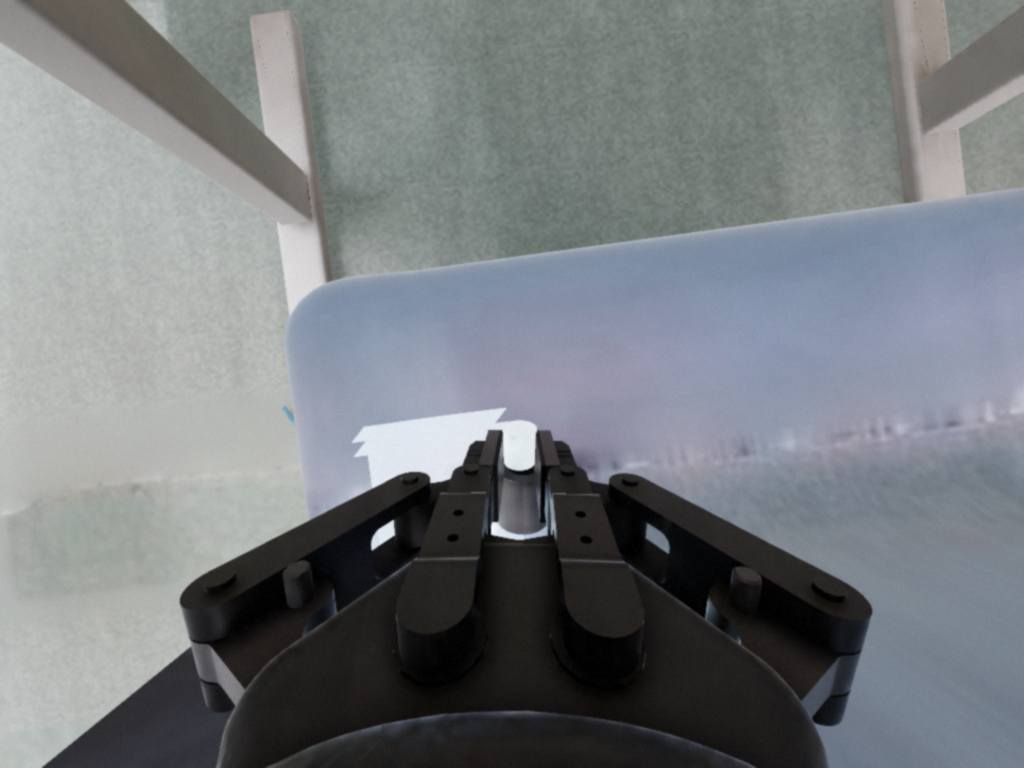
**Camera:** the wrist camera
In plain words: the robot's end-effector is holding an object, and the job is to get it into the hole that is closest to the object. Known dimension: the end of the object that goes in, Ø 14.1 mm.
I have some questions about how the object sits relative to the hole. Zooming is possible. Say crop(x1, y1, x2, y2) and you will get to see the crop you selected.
crop(470, 400, 590, 520)
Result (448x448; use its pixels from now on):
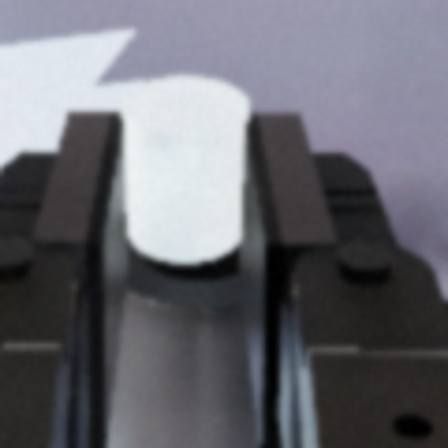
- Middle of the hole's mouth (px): x=198, y=246
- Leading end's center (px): x=185, y=234
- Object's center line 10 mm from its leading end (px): x=185, y=160
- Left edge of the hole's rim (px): x=137, y=245
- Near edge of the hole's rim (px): x=198, y=281
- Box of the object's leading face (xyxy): [126, 204, 243, 267]
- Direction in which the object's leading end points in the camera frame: [0.00, 0.94, 0.33]
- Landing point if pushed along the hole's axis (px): x=184, y=283
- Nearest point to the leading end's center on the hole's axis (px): x=199, y=200
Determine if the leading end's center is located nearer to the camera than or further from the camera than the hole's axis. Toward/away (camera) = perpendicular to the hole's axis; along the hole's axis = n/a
Nearer
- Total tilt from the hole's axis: 1 degree
